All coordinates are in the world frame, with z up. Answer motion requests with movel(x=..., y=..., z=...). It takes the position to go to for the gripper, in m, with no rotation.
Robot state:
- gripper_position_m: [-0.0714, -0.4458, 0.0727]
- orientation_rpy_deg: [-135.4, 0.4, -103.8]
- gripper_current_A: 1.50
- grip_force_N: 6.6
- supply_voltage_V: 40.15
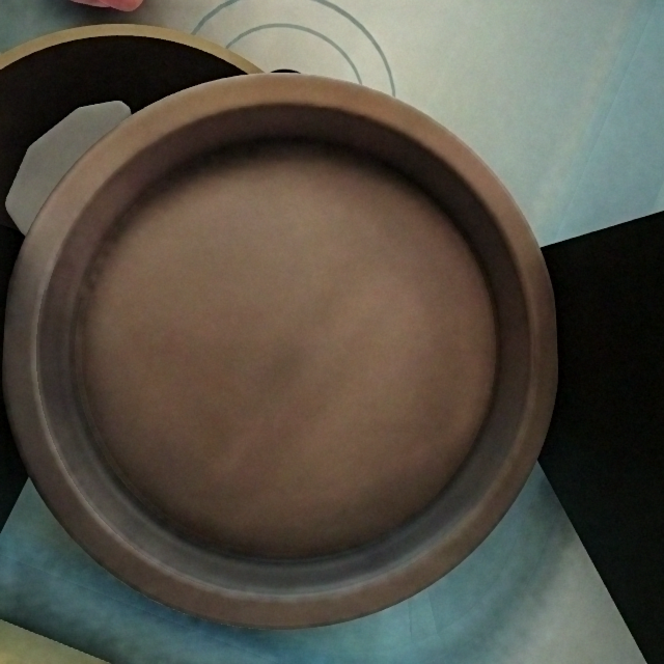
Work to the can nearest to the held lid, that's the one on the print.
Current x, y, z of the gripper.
[-0.0714, -0.4458, 0.0727]
